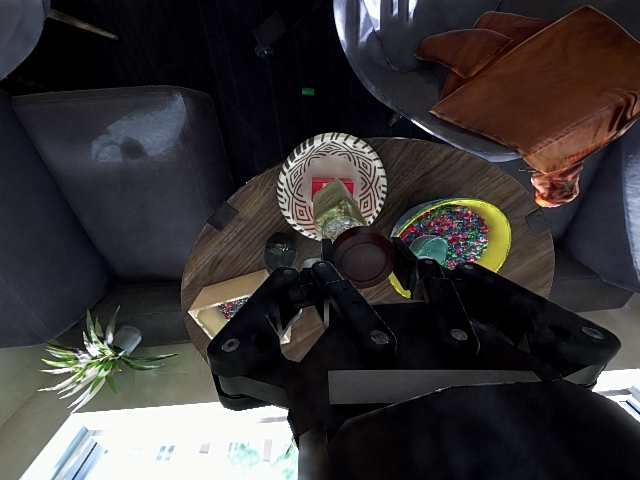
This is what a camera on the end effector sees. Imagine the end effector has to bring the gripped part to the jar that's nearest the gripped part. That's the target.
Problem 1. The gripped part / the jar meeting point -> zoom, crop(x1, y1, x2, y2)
crop(300, 180, 430, 310)
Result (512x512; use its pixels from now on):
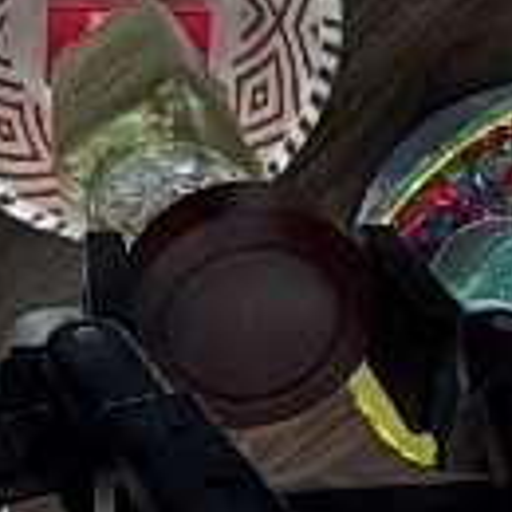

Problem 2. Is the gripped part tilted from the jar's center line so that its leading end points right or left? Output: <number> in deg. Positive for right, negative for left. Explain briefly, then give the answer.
Leading end at (237, 290)
10 mm back along its center line: (248, 320)
If it were straight, that would be at (248, 321)
The difference has a component of 0.1 px left
At about 5.8 px/mm, that's 0.1 / 5.8 = 0.0 mm
Its back end leans asin(0.0 / 10) = 0° that way
Answer: 0

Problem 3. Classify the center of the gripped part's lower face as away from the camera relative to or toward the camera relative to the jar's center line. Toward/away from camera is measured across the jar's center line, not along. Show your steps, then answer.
Leading end at (237, 290), jar at (172, 220)
Gap along the axis ≈ 41.5 mm
Pushed straight on, it lands at (203, 193)
Its miss has a component of 17.0 px toward the camera
Scale that way ≈ 3.91 px/mm
Offset = 17.0 / 3.91 = 4.3 mm
Answer: toward

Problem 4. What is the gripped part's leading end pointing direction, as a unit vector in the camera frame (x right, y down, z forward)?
[-0.03, -0.47, 0.88]
